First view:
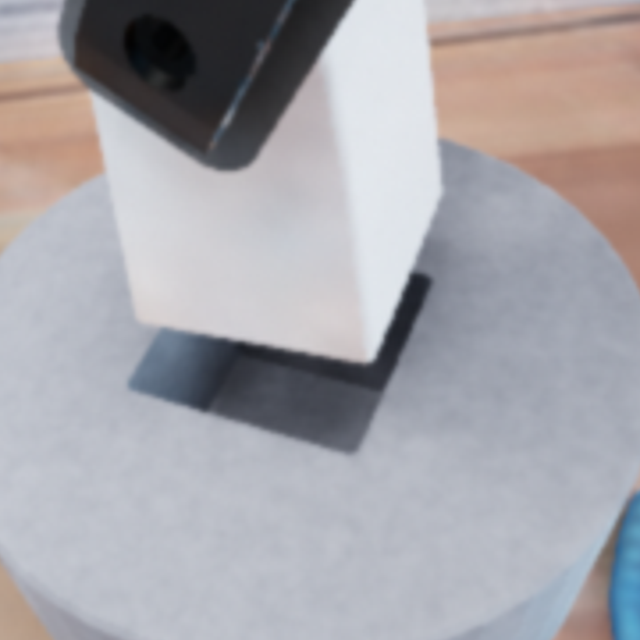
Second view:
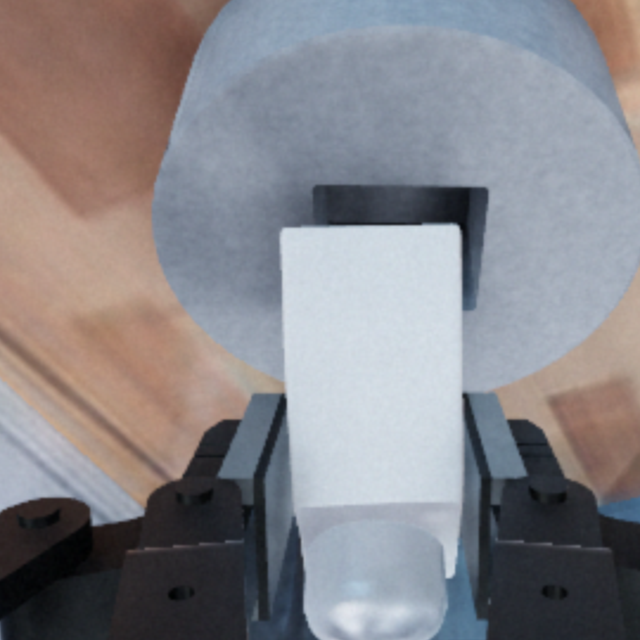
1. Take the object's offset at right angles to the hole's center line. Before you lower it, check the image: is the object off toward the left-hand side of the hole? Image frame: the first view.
No
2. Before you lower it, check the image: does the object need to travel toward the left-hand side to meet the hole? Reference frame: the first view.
Yes
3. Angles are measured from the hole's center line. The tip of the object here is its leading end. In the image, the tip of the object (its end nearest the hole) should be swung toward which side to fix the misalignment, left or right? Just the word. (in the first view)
left
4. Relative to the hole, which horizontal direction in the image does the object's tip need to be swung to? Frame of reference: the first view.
Left
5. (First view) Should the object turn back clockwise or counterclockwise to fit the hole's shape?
clockwise
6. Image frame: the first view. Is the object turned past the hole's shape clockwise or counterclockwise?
counterclockwise
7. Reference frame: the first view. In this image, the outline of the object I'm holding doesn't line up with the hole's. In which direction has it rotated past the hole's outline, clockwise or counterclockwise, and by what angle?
Counterclockwise, 2°.
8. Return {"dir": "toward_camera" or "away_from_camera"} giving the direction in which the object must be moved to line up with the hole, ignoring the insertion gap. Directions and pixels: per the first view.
{"dir": "toward_camera"}
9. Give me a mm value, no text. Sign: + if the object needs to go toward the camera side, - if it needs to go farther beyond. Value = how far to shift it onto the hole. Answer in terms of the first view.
5
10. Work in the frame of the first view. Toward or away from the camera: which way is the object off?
Away from the camera
